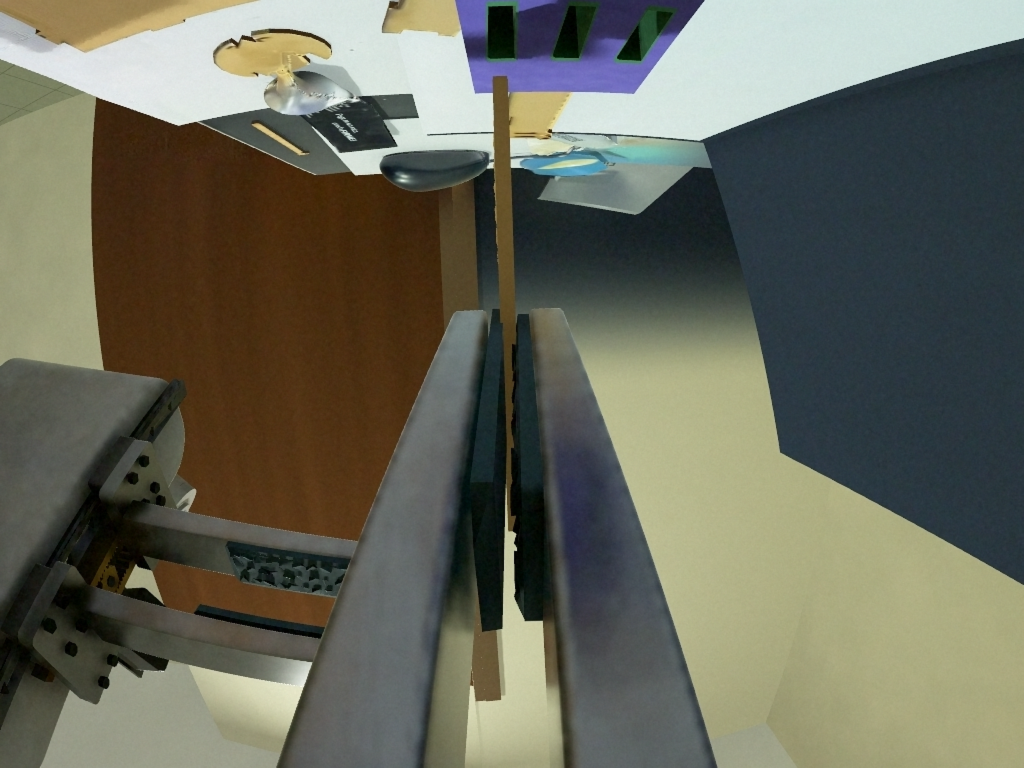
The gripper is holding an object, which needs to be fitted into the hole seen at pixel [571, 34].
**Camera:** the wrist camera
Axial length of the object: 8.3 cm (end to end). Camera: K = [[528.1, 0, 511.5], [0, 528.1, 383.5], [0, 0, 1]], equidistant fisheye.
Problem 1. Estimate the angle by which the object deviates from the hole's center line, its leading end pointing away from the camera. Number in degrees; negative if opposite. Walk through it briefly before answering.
Leading end at [500, 85]
50 mm back along its center line: [508, 354]
If it were straight, that would be at [508, 354]
The difference has a component of 0.2 px farther from the camera
At about 0.97 px/mm, that's 0.2 / 0.97 = 0.2 mm
Its back end leans asin(0.2 / 50) = 0° that way
Final answer: 0
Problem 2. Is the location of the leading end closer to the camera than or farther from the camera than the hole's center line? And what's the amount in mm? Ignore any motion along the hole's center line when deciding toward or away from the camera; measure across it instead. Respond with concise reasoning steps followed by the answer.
Leading end at [500, 85], hole at [571, 34]
Gap along the axis ≈ 8.8 mm
Pushed straight in, it lands at [498, 43]
Its miss has a component of 6.5 px farther from the camera
Scale that way ≈ 2.15 px/mm
Offset = 6.5 / 2.15 = 3.0 mm
Final answer: farther, 3.0 mm
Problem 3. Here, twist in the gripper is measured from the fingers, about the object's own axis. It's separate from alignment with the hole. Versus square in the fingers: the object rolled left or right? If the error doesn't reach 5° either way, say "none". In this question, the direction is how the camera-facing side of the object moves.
none
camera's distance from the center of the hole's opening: 10.2 cm
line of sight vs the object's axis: 70°
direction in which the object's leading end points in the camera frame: [-0.03, -0.97, -0.22]
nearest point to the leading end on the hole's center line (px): [574, 77]
